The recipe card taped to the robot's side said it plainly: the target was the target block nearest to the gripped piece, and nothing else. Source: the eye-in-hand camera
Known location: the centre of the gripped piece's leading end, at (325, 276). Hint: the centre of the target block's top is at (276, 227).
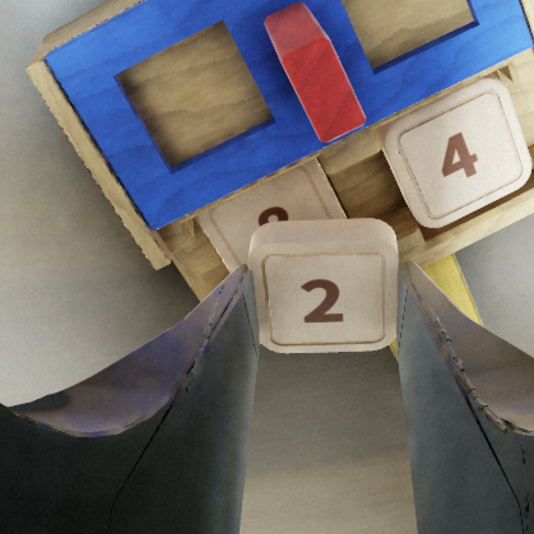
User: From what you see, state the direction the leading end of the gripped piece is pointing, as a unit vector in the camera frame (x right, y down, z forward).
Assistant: [0.02, -0.51, 0.86]
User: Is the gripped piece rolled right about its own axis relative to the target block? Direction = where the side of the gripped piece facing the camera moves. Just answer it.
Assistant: yes
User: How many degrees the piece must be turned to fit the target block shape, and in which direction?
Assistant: 21° counterclockwise
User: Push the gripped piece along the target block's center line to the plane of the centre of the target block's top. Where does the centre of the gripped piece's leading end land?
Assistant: (312, 236)
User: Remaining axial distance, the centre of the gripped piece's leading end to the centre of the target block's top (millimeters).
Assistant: 16.1 mm
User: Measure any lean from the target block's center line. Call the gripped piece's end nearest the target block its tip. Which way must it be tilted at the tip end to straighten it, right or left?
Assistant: left
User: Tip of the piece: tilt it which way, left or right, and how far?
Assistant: 12° to the left
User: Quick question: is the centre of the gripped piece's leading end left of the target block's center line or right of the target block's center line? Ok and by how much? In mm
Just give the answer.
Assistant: right, 6.7 mm
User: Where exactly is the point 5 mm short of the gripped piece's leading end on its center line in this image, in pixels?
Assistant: (325, 292)
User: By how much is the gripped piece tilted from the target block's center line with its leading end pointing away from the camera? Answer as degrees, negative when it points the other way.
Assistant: -2
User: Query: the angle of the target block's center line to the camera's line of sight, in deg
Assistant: 30 deg
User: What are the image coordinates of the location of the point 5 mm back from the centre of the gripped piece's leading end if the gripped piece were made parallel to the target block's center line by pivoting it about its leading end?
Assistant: (330, 290)
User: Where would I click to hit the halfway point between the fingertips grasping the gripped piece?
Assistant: (323, 256)
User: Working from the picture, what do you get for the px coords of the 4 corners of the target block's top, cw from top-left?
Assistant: (186, 205), (309, 144), (361, 248), (247, 302)
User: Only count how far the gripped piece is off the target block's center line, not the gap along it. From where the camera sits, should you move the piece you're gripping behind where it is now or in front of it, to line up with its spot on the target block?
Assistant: In front
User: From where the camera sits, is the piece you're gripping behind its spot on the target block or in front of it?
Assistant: Behind
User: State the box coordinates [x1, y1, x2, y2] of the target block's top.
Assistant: [186, 144, 361, 302]
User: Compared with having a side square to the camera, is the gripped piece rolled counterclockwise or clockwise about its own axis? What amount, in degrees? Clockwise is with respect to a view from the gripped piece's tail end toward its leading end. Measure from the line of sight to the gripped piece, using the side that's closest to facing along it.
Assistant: counterclockwise, 3 deg
